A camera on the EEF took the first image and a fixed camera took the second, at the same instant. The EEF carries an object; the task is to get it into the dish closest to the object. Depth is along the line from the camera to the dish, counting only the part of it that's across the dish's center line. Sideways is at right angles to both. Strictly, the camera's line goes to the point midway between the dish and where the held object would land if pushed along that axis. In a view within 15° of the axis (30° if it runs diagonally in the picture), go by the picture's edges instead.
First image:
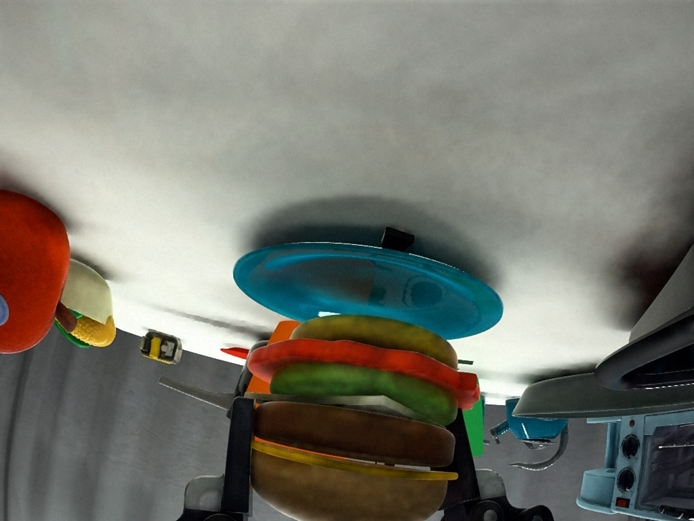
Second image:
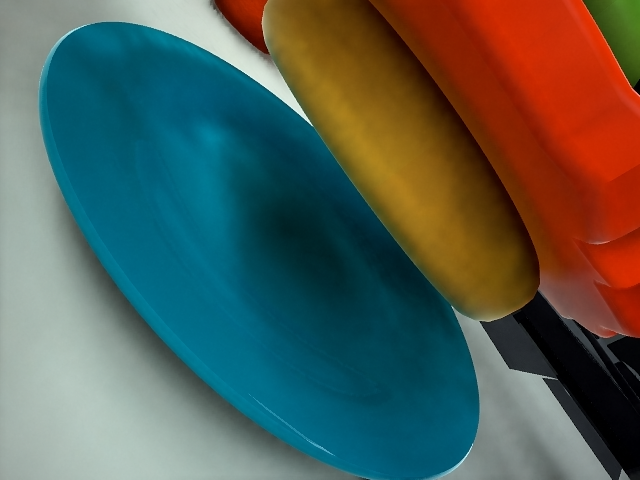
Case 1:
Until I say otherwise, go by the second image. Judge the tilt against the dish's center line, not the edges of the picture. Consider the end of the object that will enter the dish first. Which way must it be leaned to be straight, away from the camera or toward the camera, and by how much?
Away from the camera, 6°
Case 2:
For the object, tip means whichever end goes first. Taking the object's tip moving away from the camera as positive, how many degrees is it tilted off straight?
-6°
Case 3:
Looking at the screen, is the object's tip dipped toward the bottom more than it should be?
No
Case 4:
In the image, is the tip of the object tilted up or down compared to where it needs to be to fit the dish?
up
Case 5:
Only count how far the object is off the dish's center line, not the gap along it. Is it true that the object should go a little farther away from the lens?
Yes
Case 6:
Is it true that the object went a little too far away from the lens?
No
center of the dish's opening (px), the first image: (365, 309)
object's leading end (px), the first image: (373, 346)
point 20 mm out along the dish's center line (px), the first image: (356, 363)
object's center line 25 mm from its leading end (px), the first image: (362, 412)
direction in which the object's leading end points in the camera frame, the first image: [0.17, -0.82, 0.54]
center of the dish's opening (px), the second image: (327, 208)
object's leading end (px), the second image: (369, 177)
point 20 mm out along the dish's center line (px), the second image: (399, 142)
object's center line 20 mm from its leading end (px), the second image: (469, 105)
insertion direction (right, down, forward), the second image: [-0.69, 0.60, 0.41]
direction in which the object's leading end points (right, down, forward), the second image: [-0.78, 0.54, 0.30]
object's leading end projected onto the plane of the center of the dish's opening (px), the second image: (323, 219)
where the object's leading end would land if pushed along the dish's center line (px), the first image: (378, 314)
